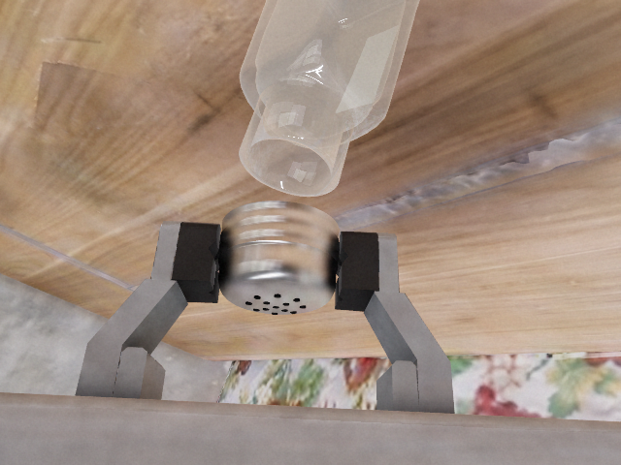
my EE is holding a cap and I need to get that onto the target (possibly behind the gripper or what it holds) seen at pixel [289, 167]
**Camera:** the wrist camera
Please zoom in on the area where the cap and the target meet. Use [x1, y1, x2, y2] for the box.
[110, 80, 390, 360]
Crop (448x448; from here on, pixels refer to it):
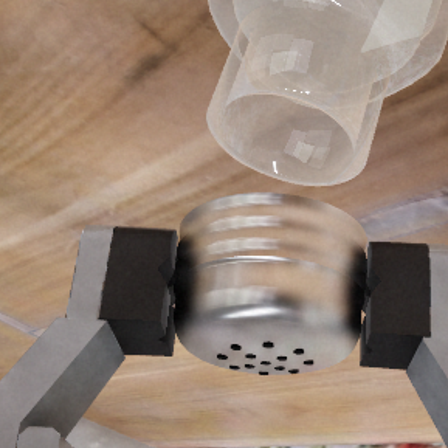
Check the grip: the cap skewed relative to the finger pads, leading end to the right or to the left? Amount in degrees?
0 degrees
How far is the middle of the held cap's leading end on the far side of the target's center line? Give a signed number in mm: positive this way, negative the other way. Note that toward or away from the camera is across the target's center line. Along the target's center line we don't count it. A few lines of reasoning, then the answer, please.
Leading end at (273, 240), target at (286, 139)
Gap along the axis ≈ 18.6 mm
Pushed straight on, it lands at (300, 154)
Its miss has a component of 9.7 px further from the camera
Scale that way ≈ 2.97 px/mm
Offset = 9.7 / 2.97 = 3.3 mm
Answer: +3.3
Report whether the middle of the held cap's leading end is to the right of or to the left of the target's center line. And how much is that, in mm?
3.2 mm right
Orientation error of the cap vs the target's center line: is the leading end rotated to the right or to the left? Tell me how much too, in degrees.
12 degrees left
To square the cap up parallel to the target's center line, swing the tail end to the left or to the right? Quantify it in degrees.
12 degrees left
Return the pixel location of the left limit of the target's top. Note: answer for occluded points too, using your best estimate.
(206, 113)
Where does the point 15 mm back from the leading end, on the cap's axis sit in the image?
(268, 320)
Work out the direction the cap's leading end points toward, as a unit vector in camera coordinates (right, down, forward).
[0.03, -0.89, 0.45]
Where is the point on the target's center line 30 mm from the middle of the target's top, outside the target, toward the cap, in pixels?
(238, 285)
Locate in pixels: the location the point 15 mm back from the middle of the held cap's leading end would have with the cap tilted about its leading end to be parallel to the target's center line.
(249, 317)
